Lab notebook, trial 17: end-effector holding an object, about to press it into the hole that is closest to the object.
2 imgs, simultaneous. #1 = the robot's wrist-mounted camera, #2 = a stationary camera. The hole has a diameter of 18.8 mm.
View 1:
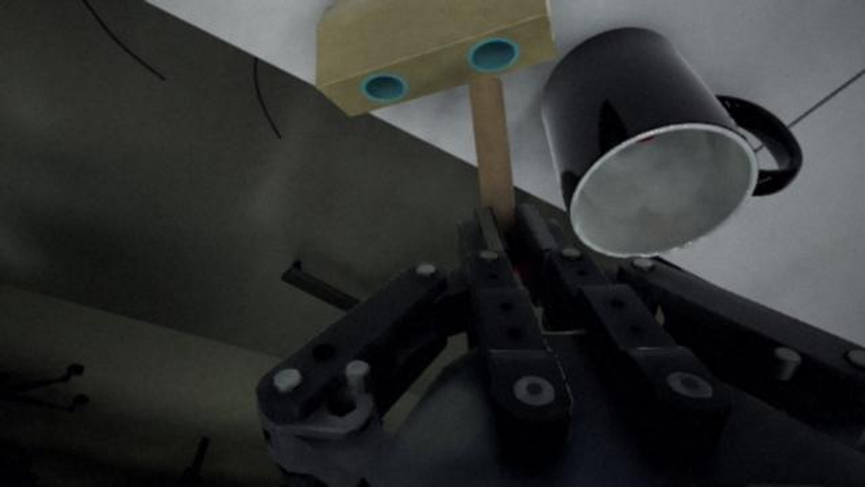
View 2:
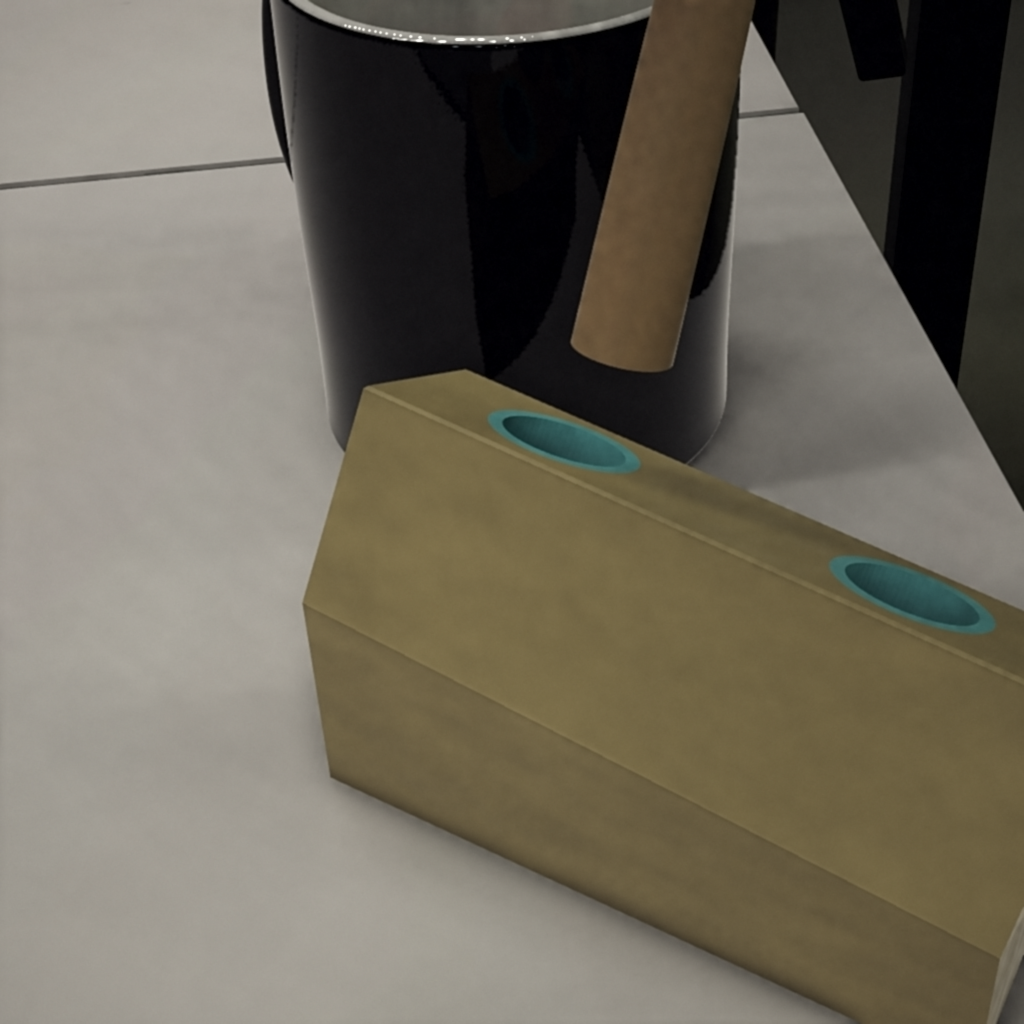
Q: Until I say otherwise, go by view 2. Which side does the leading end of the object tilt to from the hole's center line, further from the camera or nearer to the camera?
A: further
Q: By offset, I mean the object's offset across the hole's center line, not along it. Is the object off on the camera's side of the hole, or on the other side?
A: the camera's side
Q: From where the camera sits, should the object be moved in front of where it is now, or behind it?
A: behind
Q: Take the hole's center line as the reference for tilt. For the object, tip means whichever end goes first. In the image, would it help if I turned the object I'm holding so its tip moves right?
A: No
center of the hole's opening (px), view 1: [493, 55]
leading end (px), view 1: [485, 88]
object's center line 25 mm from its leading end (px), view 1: [491, 135]
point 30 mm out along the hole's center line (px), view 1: [499, 116]
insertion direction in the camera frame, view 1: [-0.05, -0.97, 0.25]
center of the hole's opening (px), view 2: [564, 440]
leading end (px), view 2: [622, 352]
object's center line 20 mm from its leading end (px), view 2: [654, 215]
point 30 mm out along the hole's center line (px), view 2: [628, 243]
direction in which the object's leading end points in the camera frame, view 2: [-0.20, 0.90, 0.39]
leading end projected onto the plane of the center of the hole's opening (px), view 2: [588, 453]
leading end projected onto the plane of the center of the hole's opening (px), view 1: [482, 57]
